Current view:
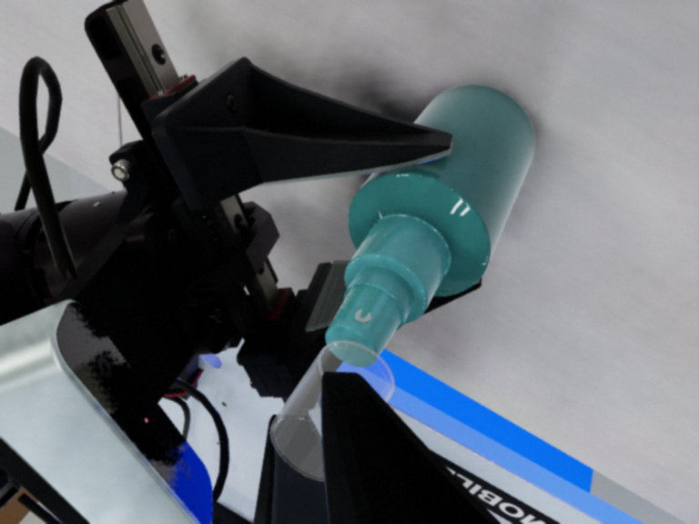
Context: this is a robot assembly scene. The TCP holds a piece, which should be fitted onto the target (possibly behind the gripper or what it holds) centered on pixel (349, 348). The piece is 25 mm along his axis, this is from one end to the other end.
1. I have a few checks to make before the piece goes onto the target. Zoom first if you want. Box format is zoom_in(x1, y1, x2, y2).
zoom_in(270, 290, 490, 510)
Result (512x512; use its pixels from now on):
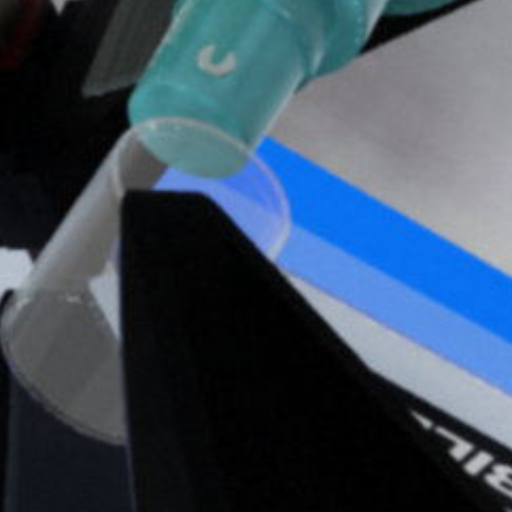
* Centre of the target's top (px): (185, 134)
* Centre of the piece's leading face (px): (199, 194)
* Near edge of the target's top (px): (205, 99)
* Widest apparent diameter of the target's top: 135 px
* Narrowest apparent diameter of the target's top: 77 px
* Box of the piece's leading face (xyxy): [113, 115, 290, 268]
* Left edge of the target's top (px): (127, 100)
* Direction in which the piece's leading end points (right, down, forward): [0.41, -0.49, 0.77]
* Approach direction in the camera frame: [0.42, -0.61, 0.67]
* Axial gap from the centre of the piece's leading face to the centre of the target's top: 4 mm
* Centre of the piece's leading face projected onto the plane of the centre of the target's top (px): (216, 164)

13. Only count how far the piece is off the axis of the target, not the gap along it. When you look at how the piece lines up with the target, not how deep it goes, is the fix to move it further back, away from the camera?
No

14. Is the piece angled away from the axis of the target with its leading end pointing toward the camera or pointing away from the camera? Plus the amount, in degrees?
8° away
